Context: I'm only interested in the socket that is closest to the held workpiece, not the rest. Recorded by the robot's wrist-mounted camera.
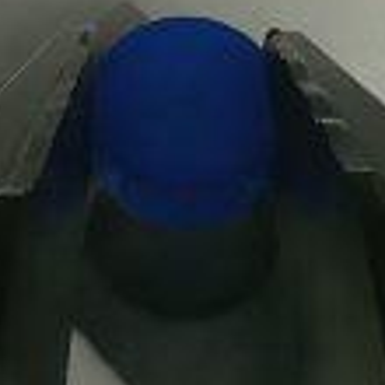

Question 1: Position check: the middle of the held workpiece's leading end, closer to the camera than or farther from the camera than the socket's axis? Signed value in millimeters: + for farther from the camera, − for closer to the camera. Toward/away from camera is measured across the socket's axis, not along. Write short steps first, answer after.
Leading end at (184, 134), socket at (183, 213)
Gap along the axis ≈ 12.3 mm
Pushed straight in, it lands at (183, 175)
Its miss has a component of 38.3 px farther from the camera
Scale that way ≈ 5.61 px/mm
Offset = 38.3 / 5.61 = 6.8 mm
Answer: 6.8

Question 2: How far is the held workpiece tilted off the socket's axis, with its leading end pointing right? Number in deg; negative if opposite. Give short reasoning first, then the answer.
Leading end at (184, 134)
10 mm back along its center line: (185, 99)
If it were straight, that would be at (185, 98)
The difference has a component of 0.2 px right
At about 6.5 px/mm, that's 0.2 / 6.5 = 0.0 mm
Its tail end leans asin(0.0 / 10) = 0° that way
Answer: 0

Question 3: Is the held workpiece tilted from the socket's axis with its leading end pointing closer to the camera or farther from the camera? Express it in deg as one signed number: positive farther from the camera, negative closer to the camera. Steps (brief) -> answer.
Leading end at (184, 134)
10 mm back along its center line: (185, 99)
If it were straight, that would be at (185, 98)
The difference has a component of 1.0 px closer to the camera
At about 5.57 px/mm, that's 1.0 / 5.57 = 0.2 mm
Its tail end leans asin(0.2 / 10) = 1° that way, so its leading end points farther from the camera
Answer: 1
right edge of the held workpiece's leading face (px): (280, 136)
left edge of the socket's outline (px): (81, 211)
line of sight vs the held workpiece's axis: 31°
